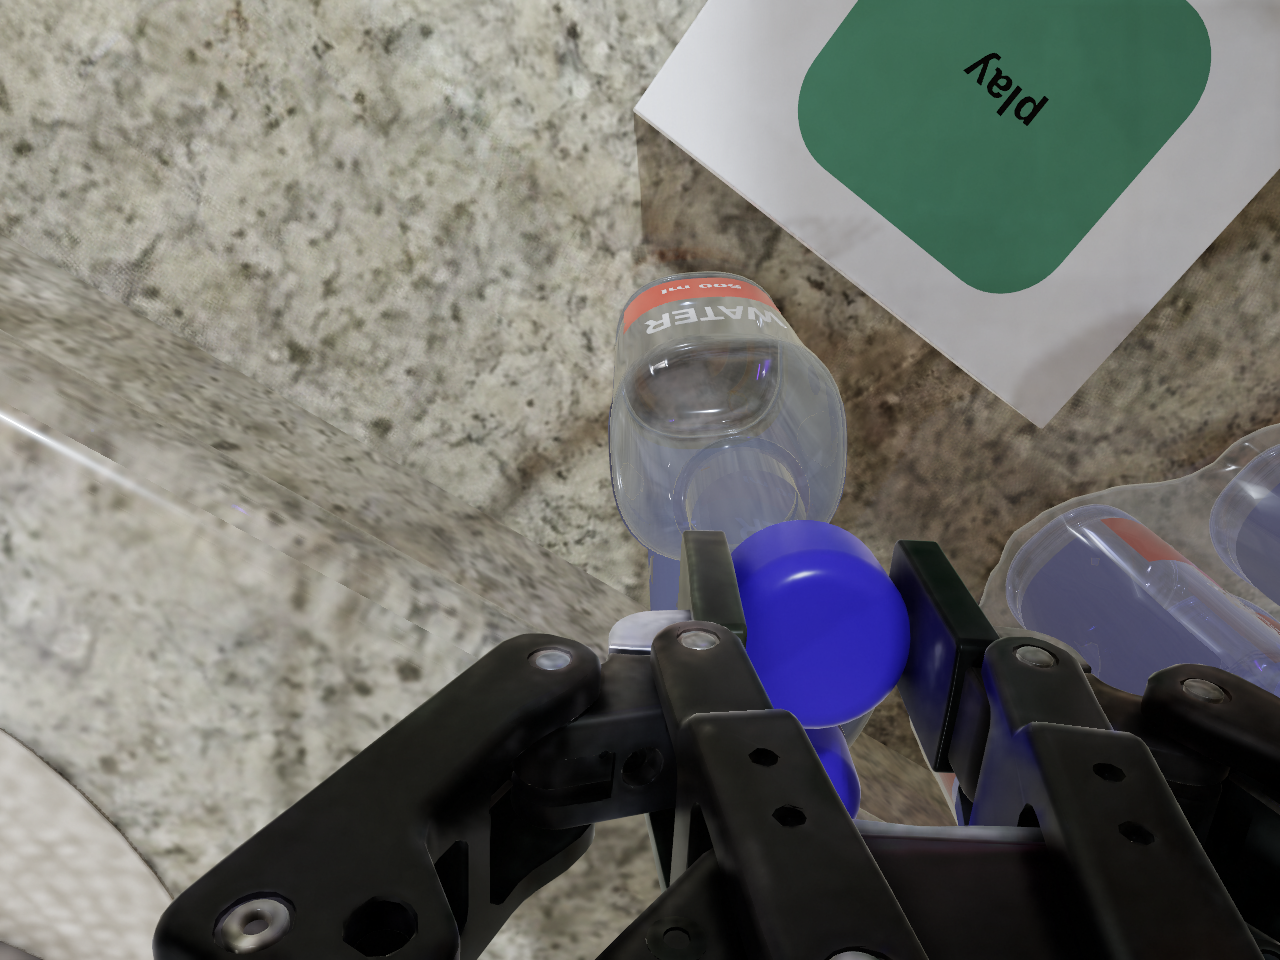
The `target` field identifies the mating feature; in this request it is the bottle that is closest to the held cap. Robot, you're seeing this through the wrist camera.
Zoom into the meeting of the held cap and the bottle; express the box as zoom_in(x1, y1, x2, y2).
zoom_in(590, 350, 990, 750)
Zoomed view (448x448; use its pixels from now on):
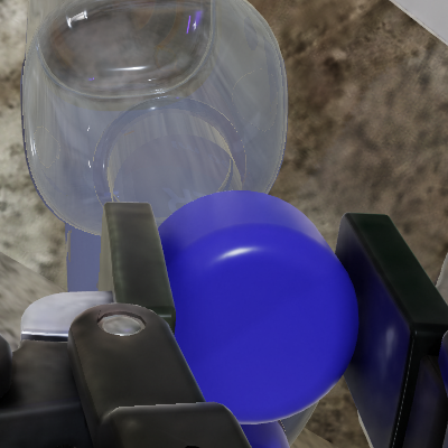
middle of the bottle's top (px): (177, 196)
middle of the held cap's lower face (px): (234, 283)
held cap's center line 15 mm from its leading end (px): (251, 322)
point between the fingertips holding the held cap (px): (237, 261)
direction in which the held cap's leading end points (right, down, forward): [-0.01, -0.25, 0.97]
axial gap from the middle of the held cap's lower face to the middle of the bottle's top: 42 mm
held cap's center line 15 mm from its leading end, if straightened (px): (251, 331)
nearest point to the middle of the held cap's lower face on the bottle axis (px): (207, 299)
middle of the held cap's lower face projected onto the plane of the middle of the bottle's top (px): (198, 182)
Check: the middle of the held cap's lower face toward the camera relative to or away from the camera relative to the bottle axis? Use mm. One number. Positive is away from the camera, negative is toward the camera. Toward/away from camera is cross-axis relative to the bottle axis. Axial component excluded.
-1
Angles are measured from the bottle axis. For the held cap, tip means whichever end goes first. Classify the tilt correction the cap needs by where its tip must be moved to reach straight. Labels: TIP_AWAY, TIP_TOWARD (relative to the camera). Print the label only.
TIP_TOWARD
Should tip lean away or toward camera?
toward
